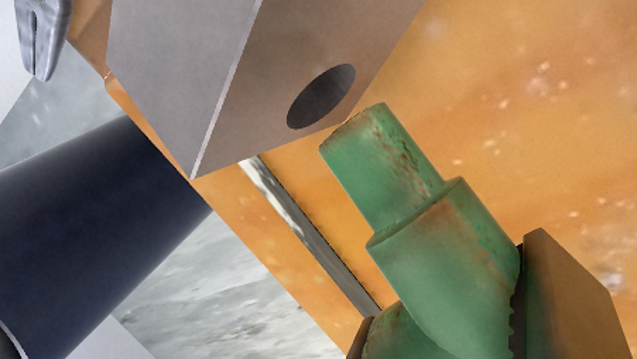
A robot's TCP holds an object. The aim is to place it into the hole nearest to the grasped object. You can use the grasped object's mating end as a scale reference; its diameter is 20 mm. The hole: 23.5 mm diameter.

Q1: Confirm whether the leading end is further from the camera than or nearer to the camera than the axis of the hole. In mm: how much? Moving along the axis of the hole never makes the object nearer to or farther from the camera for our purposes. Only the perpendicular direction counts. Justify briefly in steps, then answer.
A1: Leading end at (351, 126), hole at (322, 97)
Gap along the axis ≈ 13.2 mm
Pushed straight in, it lands at (316, 89)
Its miss has a component of 10.3 px nearer to the camera
Scale that way ≈ 1.57 px/mm
Offset = 10.3 / 1.57 = 6.6 mm
Final answer: 6.6 mm nearer

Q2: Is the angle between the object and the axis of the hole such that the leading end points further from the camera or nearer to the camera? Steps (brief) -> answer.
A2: If it were straight, the object would be seen about 73° from end-on
It's seen about 80° from end-on
Its tail end leans 80 - 73 = 7° further from the camera, so its leading end points nearer to the camera
Final answer: nearer

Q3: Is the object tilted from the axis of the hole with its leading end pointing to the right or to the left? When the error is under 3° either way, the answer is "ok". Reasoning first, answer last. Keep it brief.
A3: Leading end at (351, 126)
50 mm back along its center line: (486, 309)
If it were straight, that would be at (513, 299)
The difference has a component of 26.7 px to the left
At about 4.78 px/mm, that's 26.7 / 4.78 = 5.6 mm
Its tail end leans asin(5.6 / 50) = 6° that way, so its leading end points to the right
Final answer: right
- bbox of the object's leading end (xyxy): [316, 100, 384, 151]
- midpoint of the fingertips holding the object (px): (465, 305)
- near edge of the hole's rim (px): (308, 83)
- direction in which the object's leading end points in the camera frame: [-0.59, -0.79, 0.16]
